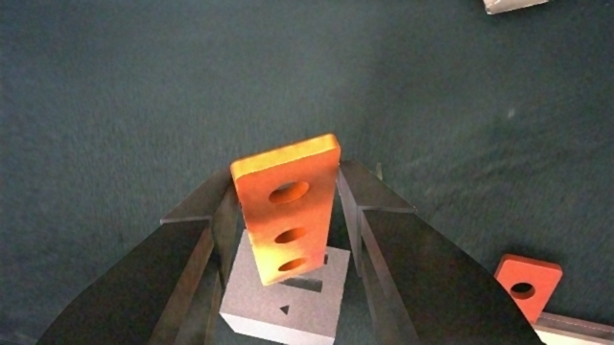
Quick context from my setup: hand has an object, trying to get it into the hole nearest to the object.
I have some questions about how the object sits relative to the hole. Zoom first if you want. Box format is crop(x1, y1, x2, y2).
crop(230, 170, 400, 340)
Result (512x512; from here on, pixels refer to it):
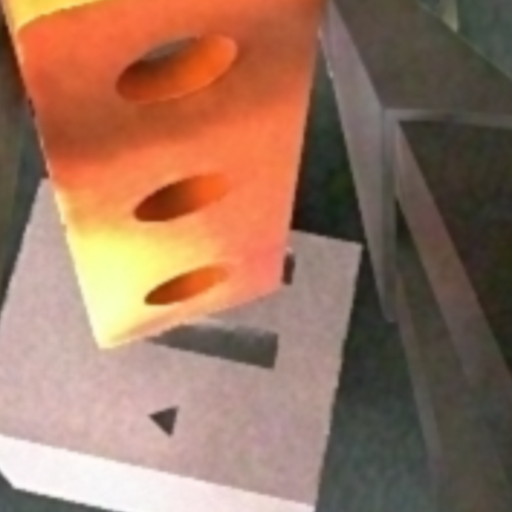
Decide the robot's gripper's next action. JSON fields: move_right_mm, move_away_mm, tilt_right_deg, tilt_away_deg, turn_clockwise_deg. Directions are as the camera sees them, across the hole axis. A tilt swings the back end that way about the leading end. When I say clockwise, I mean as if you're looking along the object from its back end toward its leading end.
{"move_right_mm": -0.4, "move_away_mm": 0.3, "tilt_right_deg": -1, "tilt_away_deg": 0, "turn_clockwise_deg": 32}
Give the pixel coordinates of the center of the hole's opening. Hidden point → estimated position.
(186, 331)
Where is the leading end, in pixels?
(186, 305)
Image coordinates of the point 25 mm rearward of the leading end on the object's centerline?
(183, 254)
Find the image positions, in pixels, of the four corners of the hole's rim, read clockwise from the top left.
(101, 294), (281, 333), (273, 369), (92, 330)
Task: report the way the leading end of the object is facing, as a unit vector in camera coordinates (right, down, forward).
[-0.02, 0.48, 0.88]
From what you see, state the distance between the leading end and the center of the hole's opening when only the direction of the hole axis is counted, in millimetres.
17
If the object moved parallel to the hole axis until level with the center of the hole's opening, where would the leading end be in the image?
(188, 333)
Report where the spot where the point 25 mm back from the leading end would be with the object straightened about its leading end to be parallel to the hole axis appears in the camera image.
(181, 255)
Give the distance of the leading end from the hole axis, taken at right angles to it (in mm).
1
